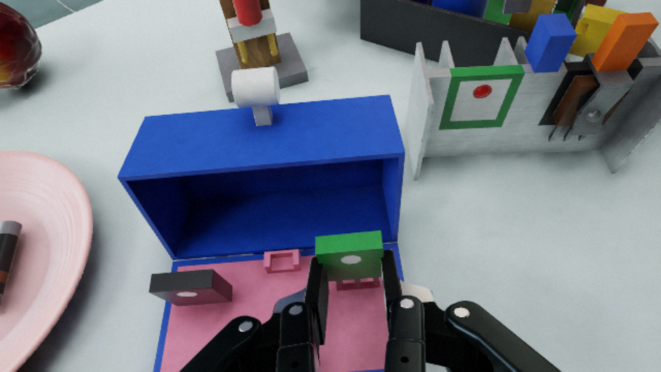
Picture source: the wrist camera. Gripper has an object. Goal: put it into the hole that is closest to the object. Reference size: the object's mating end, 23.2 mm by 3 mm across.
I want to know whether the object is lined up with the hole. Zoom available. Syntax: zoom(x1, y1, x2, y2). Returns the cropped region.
zoom(300, 210, 410, 320)
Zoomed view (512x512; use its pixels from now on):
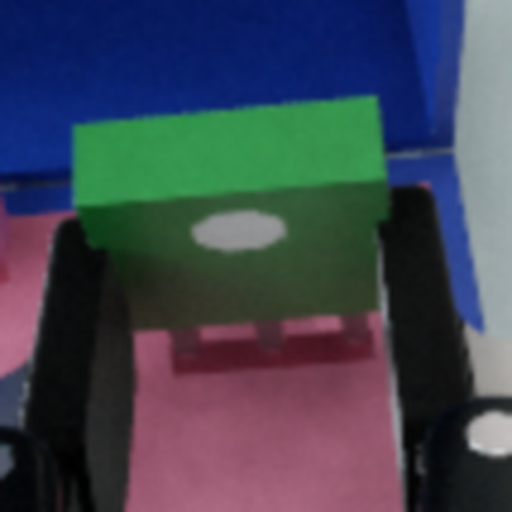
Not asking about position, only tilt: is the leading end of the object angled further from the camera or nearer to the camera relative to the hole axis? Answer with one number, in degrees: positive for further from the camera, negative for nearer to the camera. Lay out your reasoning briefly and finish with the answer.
If it were straight, the object would be seen about 20° from end-on
It's seen about 20° from end-on
Its upper end leans 20 - 20 = 0°
Answer: 0
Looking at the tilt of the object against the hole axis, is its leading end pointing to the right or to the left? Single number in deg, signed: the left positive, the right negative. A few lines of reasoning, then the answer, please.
Leading end at (274, 347)
50 mm back along its center line: (231, 168)
If it were straight, that would be at (272, 170)
The difference has a component of 41.6 px to the left
At about 10.21 px/mm, that's 41.6 / 10.21 = 4.1 mm
Its upper end leans asin(4.1 / 50) = 5° that way, so its leading end points to the right
Answer: -5
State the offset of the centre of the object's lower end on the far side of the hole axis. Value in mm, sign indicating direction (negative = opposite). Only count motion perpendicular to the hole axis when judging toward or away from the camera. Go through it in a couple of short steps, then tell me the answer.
Leading end at (274, 347), hole at (272, 352)
Gap along the axis ≈ 1.4 mm
Pushed straight in, it lands at (274, 351)
Its miss has a component of 0.8 px further from the camera
Scale that way ≈ 8.01 px/mm
Offset = 0.8 / 8.01 = 0.1 mm
Answer: 0.1
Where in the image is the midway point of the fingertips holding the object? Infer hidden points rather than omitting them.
(250, 271)
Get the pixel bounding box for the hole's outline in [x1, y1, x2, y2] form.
[171, 329, 374, 376]
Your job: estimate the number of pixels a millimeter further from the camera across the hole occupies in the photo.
8.0
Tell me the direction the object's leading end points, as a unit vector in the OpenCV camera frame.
[0.15, 0.56, 0.82]
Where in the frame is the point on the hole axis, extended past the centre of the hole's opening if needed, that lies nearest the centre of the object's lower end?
(272, 348)
